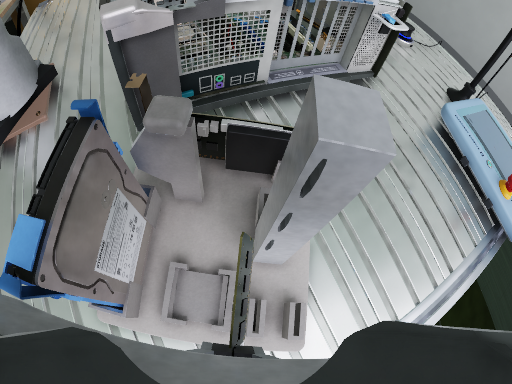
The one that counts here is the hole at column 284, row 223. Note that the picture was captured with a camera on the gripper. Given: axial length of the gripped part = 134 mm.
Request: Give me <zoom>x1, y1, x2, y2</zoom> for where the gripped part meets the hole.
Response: <zoom>150, 180, 350, 380</zoom>
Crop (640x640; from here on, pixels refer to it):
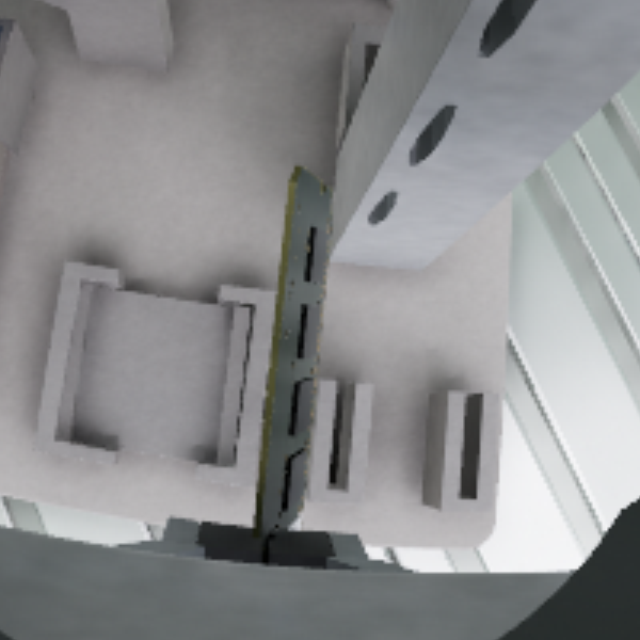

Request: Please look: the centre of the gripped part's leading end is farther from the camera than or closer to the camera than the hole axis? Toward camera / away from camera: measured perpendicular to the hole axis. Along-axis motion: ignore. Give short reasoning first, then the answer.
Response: Leading end at (315, 178), hole at (430, 138)
Gap along the axis ≈ 11.3 mm
Pushed straight in, it lands at (321, 116)
Its miss has a component of 13.3 px closer to the camera
Scale that way ≈ 2.02 px/mm
Offset = 13.3 / 2.02 = 6.6 mm
Final answer: closer

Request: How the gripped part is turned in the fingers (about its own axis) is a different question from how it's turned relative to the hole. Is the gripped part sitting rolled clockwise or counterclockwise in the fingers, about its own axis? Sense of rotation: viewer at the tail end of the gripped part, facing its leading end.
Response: counterclockwise

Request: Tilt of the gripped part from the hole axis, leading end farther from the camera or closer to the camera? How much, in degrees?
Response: 9° closer

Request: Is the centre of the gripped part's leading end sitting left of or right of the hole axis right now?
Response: left

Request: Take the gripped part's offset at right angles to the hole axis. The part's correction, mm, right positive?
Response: 19.6 mm

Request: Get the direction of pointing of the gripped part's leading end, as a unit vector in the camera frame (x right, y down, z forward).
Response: [0.10, -0.95, 0.30]

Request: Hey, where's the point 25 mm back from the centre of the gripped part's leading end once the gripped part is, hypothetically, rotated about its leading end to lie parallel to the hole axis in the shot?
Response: (299, 323)
